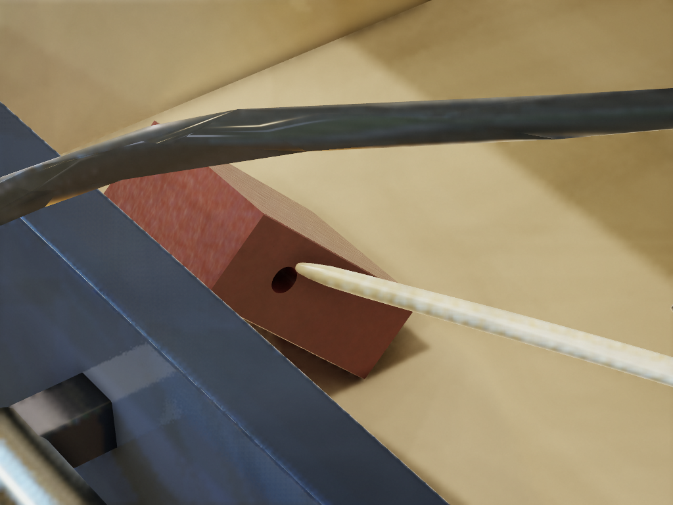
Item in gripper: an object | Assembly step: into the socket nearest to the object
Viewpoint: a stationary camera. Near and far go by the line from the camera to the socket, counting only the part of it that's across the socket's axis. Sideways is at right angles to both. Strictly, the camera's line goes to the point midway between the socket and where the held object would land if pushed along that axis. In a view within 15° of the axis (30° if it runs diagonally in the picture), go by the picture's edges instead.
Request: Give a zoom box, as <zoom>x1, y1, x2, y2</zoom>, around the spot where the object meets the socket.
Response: <zoom>230, 200, 390, 360</zoom>
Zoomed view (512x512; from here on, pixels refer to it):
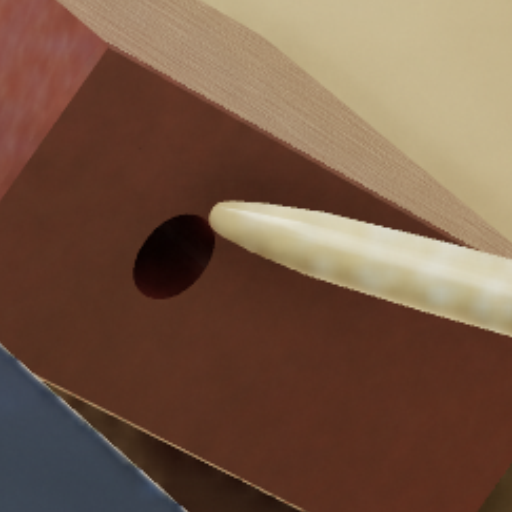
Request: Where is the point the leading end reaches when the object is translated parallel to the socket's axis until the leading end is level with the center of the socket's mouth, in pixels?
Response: [169, 173]
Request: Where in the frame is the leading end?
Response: [218, 216]
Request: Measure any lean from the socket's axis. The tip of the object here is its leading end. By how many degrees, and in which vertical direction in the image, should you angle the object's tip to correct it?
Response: 12.7° up
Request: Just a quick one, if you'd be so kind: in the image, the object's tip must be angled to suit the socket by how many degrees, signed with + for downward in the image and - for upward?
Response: -12.7°
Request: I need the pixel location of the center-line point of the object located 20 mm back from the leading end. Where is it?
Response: [349, 253]
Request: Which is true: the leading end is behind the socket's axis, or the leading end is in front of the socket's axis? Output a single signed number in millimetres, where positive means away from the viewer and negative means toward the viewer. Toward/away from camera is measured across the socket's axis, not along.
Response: -7.0
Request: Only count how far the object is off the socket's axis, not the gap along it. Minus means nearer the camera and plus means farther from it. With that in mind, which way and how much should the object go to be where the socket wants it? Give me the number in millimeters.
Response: +7.0 mm
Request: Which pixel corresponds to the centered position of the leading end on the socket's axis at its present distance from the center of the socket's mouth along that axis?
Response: [223, 299]
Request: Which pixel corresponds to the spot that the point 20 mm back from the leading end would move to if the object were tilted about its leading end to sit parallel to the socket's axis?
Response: [362, 340]
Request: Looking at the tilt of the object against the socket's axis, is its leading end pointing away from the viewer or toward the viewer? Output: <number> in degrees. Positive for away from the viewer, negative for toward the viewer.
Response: +18.8
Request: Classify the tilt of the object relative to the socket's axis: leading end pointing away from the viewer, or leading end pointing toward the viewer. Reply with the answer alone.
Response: away
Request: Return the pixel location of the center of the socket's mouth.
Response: [174, 256]
